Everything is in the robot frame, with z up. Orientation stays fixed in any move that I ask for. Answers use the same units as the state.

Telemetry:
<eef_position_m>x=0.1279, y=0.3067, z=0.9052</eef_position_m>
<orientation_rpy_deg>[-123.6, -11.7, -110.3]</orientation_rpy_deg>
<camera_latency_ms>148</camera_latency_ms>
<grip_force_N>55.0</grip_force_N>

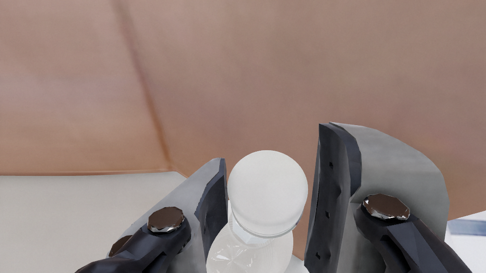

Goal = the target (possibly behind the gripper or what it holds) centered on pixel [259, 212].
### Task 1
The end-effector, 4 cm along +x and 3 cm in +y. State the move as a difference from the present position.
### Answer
x=0.0400, y=0.0300, z=0.0000
